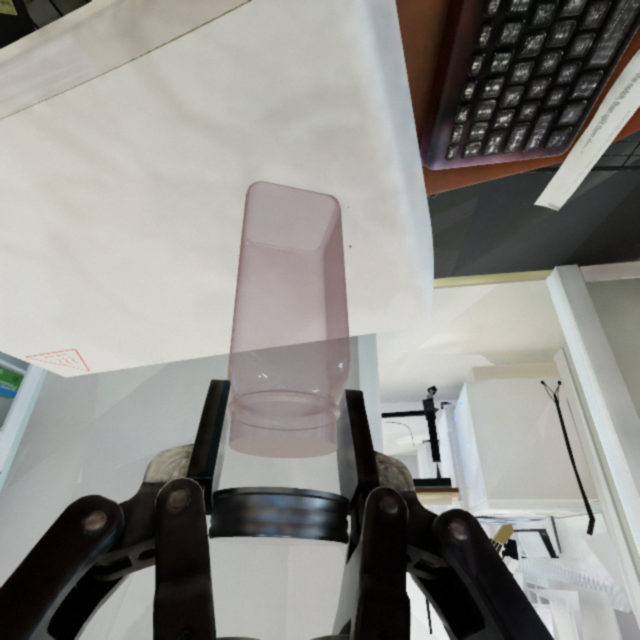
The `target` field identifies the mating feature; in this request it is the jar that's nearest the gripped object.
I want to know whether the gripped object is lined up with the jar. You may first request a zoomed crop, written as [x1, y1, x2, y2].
[170, 370, 380, 580]
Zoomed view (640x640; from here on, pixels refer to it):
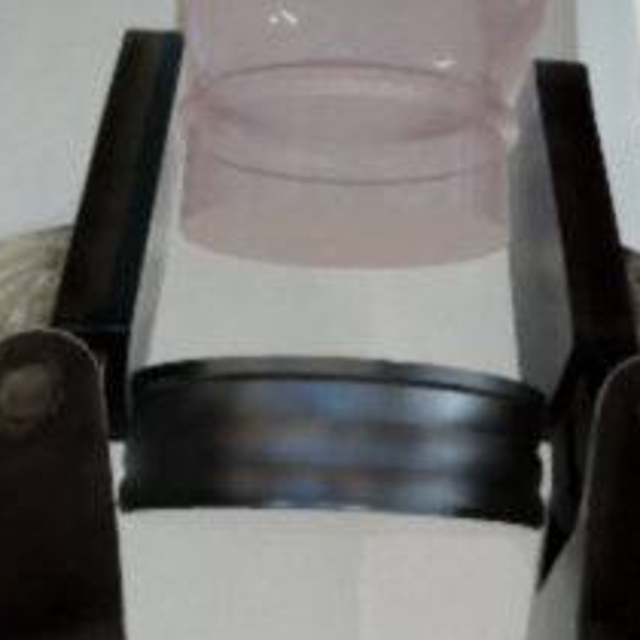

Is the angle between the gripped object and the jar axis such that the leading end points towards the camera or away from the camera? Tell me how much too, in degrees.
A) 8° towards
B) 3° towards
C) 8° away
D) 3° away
D

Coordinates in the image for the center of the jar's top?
(346, 238)

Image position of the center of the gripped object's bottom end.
(337, 393)

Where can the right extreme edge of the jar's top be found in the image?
(512, 244)

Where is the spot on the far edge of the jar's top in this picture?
(345, 269)

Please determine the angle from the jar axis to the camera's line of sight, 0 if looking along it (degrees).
79°

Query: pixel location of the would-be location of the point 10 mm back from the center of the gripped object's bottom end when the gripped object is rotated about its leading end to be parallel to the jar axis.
(331, 503)

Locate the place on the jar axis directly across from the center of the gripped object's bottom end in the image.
(337, 394)

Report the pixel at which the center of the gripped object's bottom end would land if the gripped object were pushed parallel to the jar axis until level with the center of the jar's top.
(347, 237)

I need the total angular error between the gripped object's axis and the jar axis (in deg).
3°
